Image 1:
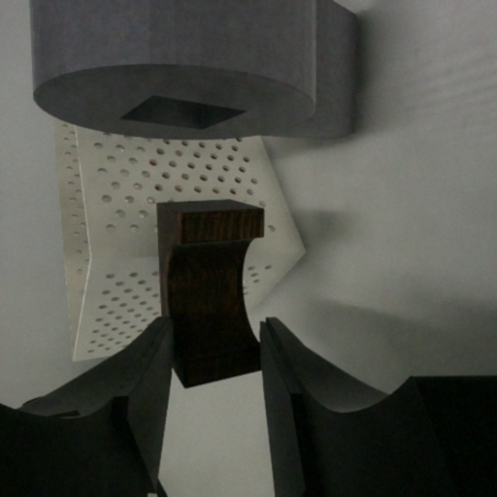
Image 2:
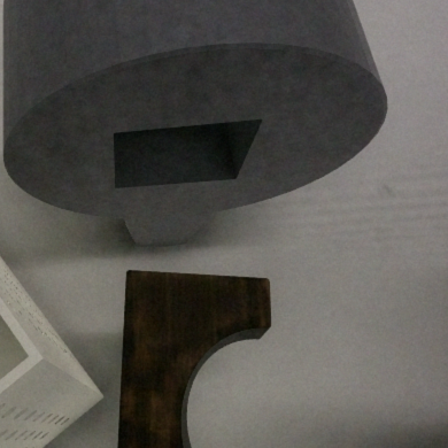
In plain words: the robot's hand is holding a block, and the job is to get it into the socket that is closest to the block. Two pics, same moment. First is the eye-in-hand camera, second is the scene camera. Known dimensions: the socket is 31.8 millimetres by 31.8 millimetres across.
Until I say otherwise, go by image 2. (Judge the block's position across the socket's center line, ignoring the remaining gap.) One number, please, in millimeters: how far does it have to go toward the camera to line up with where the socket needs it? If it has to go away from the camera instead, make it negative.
+9 mm
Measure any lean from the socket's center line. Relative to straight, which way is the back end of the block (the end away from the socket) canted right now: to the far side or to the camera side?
Far side
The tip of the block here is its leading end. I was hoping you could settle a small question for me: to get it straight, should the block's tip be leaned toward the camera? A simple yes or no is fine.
No
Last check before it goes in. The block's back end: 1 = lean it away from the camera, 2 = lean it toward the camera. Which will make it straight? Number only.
2
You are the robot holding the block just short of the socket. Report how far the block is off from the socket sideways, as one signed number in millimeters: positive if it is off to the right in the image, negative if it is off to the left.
-1 mm
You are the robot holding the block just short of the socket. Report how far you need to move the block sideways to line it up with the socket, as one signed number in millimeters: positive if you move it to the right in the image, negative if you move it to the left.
+1 mm
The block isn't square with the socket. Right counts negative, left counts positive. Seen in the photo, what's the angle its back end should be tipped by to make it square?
-8.7°
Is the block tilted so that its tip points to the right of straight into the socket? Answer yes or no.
yes
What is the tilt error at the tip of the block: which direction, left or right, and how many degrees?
Right, 8.7°
